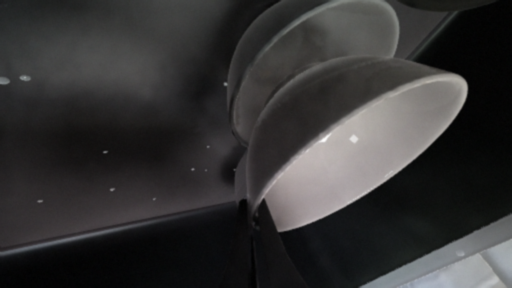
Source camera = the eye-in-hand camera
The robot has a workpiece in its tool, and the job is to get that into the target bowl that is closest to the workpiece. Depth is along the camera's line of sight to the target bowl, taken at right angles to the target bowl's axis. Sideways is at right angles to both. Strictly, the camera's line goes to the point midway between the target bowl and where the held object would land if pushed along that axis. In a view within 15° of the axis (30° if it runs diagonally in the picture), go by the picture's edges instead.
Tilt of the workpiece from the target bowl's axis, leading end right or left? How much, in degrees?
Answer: 0.8° left
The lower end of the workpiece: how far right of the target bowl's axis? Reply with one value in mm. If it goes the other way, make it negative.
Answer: -10
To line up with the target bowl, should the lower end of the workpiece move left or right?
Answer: right
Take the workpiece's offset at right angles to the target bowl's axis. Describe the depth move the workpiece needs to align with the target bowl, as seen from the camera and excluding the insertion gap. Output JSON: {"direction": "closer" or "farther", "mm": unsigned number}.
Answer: {"direction": "farther", "mm": 8}
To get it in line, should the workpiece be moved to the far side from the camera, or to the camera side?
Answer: To the far side from the camera, 8 mm.
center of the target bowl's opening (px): [316, 92]
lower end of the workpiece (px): [301, 100]
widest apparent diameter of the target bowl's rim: 193 px
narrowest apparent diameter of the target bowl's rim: 100 px
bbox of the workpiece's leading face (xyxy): [260, 60, 340, 131]
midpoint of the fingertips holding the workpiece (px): [252, 203]
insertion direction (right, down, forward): [-0.43, -0.76, 0.49]
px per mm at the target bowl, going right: 1.7
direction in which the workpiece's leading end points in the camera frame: [-0.43, -0.74, 0.52]
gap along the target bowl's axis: 3 mm
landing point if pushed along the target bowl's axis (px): [298, 97]
